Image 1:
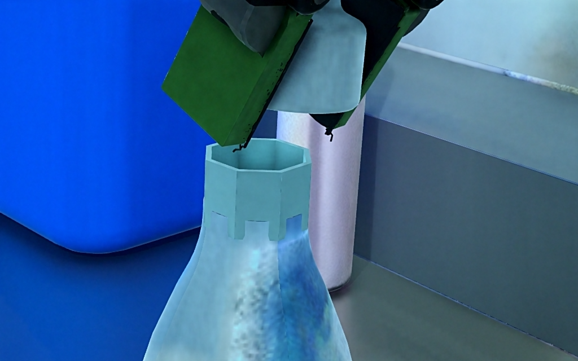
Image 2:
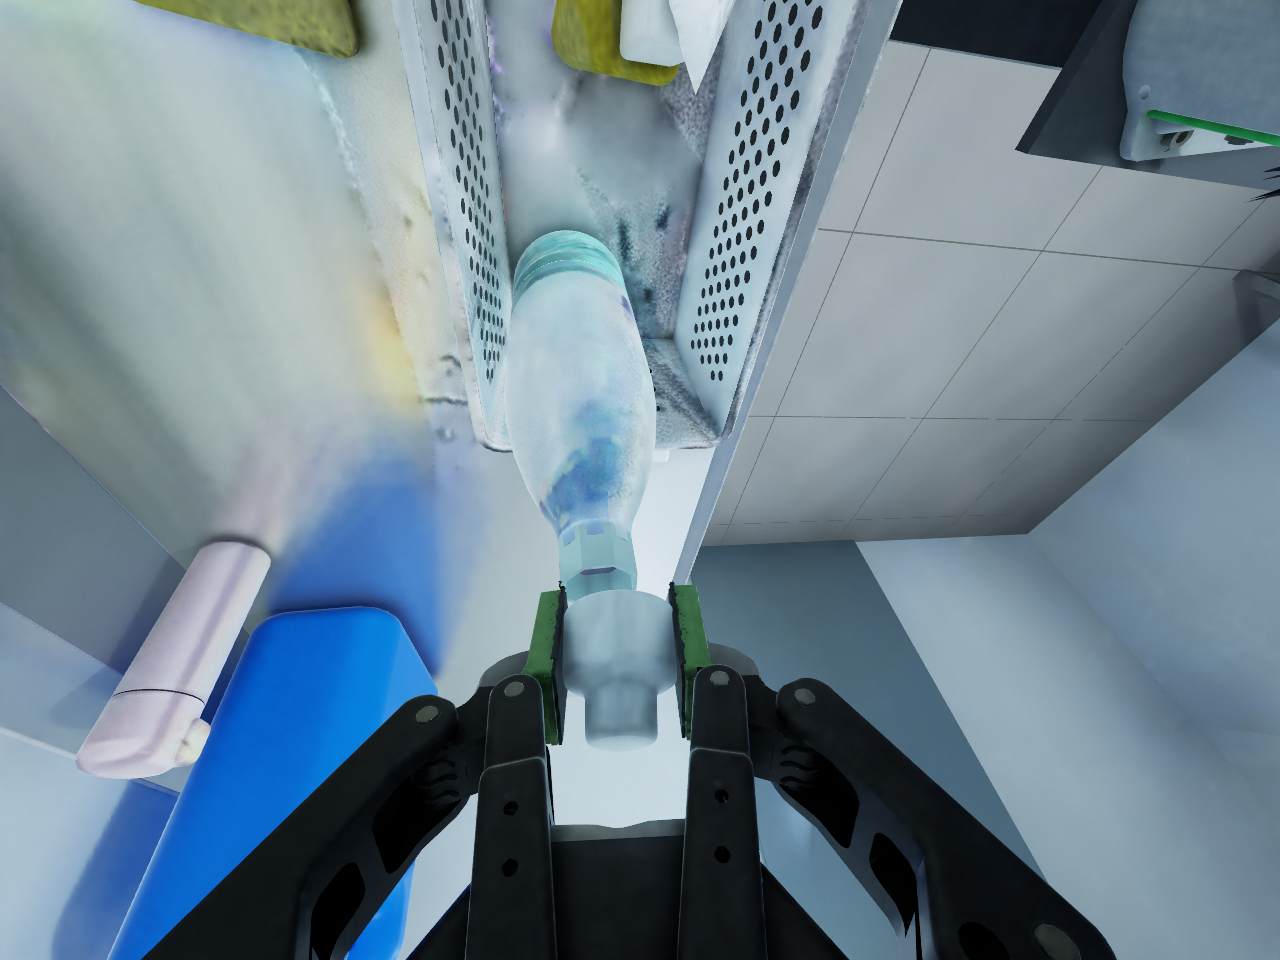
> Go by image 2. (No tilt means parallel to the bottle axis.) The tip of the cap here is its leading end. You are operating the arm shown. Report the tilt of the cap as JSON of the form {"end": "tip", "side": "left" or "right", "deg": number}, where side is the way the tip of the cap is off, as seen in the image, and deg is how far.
{"end": "tip", "side": "right", "deg": 6}
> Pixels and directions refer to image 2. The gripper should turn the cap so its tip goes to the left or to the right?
So the tip goes to the left.
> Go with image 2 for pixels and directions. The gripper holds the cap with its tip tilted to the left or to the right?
The tip is tilted to the right.
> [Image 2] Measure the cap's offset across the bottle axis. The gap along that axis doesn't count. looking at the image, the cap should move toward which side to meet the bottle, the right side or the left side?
the left side
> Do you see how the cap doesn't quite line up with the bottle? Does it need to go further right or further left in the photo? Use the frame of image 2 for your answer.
It needs to go further left.
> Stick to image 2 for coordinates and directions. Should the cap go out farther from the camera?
Yes
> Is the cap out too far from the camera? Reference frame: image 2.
No
